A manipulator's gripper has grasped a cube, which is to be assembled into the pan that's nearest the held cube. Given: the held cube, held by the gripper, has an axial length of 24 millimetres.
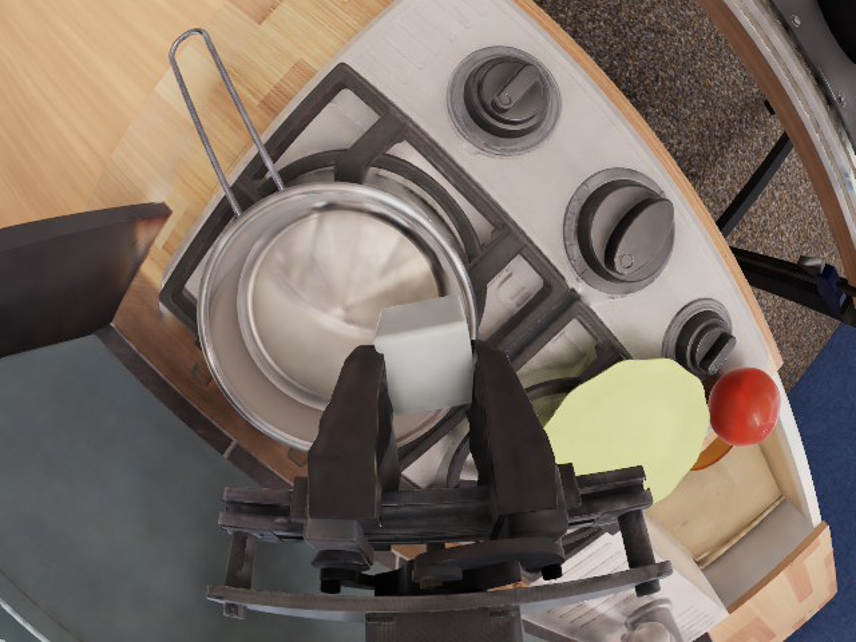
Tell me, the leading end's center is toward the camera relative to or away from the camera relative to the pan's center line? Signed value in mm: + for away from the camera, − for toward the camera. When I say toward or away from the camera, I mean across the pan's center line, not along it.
-10.7

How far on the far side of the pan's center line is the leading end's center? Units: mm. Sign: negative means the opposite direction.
-10.7

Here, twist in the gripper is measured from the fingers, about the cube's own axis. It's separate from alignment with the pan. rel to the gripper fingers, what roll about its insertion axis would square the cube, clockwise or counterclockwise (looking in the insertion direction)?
clockwise

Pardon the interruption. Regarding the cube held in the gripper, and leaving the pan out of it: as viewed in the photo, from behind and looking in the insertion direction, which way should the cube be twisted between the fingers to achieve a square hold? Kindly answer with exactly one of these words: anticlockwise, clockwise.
clockwise

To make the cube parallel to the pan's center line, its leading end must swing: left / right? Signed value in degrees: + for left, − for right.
-1

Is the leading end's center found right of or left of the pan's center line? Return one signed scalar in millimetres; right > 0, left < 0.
30.0

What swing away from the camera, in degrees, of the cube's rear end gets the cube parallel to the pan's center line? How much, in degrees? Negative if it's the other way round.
-1
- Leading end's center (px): [427, 336]
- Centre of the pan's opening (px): [328, 334]
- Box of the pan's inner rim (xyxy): [206, 192, 468, 449]
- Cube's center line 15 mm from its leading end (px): [428, 356]
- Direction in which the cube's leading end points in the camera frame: [-0.02, -0.32, 0.95]
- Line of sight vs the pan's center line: 23°
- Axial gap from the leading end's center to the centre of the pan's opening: 5.9 mm
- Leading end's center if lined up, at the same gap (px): [325, 340]
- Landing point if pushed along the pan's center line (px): [426, 330]
